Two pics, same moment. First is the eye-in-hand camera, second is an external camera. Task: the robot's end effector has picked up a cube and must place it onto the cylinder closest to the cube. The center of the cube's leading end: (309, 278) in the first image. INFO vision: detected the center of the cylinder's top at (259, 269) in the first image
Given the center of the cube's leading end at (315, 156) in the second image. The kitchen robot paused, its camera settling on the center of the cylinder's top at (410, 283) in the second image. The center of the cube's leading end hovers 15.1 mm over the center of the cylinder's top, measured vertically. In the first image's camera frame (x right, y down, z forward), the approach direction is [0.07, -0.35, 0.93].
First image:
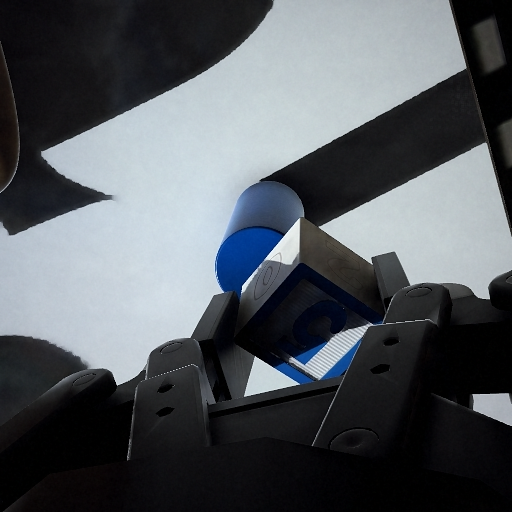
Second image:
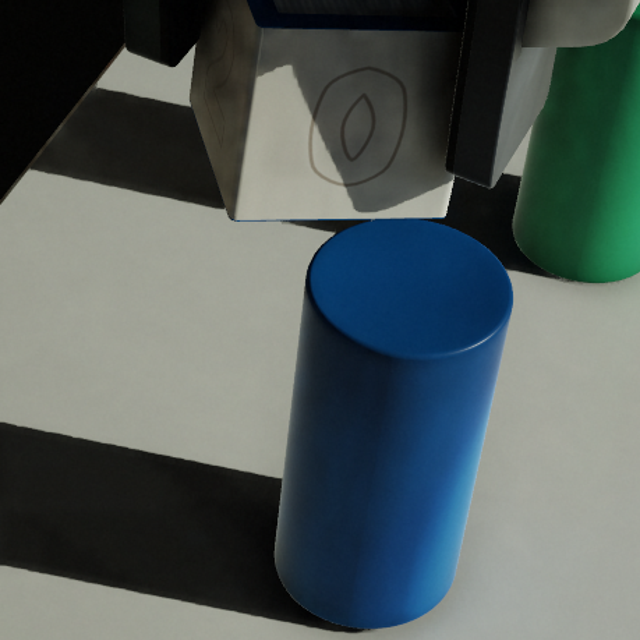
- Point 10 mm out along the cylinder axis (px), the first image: (257, 281)
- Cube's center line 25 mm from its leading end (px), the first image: (311, 323)
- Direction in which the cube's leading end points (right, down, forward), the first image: [0.06, -0.44, 0.90]
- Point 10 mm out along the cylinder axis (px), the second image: (418, 229)
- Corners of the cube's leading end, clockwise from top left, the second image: (188, 96), (394, 98), (446, 219), (226, 222)
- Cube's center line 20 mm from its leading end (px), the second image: (335, 31)
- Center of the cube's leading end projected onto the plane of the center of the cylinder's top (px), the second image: (307, 239)
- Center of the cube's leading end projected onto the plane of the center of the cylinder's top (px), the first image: (308, 260)
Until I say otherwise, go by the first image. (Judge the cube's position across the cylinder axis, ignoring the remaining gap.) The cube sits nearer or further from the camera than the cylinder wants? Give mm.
Nearer, 4.5 mm.
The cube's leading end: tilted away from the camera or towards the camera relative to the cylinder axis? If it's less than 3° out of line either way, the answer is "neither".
Towards
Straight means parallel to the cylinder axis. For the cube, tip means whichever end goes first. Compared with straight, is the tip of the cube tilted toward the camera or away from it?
The tip is tilted 5° toward the camera.
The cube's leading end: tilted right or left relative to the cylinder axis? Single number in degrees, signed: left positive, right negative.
+1
